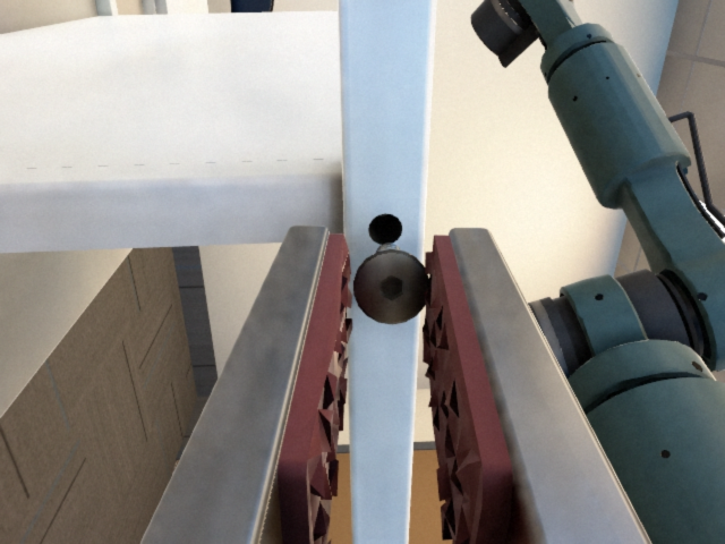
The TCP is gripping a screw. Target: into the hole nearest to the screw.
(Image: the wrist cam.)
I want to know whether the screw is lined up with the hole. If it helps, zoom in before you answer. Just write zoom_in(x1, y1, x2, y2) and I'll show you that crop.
zoom_in(260, 150, 500, 390)
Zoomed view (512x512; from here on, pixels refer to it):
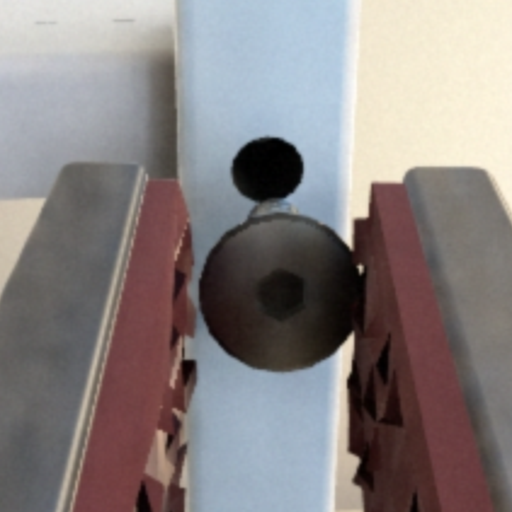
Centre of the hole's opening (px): (267, 170)
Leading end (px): (274, 225)
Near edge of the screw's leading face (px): (268, 197)
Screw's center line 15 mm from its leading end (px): (277, 260)
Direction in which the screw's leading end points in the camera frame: [0.03, -0.20, 0.98]
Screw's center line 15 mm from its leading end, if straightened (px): (294, 319)
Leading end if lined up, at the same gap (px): (273, 197)
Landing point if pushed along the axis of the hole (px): (268, 197)
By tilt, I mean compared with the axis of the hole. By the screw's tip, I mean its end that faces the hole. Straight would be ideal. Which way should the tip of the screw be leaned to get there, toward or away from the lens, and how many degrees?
Toward the lens, 18°
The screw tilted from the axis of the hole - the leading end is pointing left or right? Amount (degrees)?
1° right
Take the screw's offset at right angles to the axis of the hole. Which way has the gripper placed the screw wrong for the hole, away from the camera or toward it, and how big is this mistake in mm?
Away from the camera, 2.6 mm.
